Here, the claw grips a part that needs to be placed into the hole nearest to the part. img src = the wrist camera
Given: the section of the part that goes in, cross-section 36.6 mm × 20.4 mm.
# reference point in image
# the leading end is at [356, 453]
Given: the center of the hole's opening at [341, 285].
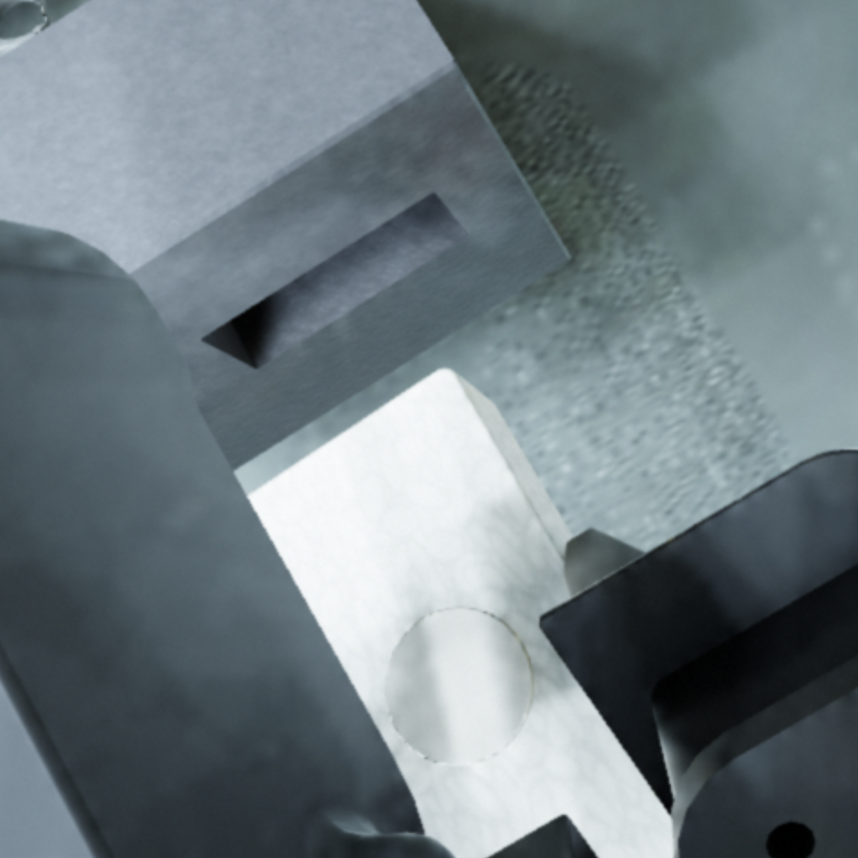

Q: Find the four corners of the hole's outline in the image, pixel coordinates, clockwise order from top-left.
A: [199, 339], [434, 191], [469, 235], [256, 369]
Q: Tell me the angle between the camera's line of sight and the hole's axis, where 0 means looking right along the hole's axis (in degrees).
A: 69
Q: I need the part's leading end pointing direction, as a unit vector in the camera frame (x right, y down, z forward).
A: [-0.50, -0.78, 0.37]
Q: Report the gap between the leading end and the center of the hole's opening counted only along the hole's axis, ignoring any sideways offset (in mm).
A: 23.7
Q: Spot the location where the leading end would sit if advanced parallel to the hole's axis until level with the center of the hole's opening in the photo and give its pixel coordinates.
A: [277, 309]
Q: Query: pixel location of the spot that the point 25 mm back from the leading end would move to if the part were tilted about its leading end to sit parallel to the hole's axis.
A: [446, 617]
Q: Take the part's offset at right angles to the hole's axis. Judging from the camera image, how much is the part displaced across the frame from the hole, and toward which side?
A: 9.3 mm toward the left
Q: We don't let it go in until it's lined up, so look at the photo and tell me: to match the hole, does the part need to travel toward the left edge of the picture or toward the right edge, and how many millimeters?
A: Toward the right edge, 9.3 mm
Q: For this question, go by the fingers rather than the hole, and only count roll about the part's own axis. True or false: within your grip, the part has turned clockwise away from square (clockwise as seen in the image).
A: True
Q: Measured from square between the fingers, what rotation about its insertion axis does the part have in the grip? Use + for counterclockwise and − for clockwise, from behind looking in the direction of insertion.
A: -2°
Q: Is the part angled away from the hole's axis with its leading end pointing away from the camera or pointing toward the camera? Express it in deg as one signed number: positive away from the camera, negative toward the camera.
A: 4
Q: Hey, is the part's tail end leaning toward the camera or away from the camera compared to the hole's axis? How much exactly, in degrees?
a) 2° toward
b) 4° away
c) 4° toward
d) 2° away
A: c
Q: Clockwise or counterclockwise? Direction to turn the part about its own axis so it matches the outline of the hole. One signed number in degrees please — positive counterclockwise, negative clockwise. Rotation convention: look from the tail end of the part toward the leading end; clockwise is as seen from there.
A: -1
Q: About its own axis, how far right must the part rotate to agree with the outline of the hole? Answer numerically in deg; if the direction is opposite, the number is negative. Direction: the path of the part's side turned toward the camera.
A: 1
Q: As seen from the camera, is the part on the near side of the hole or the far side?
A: near
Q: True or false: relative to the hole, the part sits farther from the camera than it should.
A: False
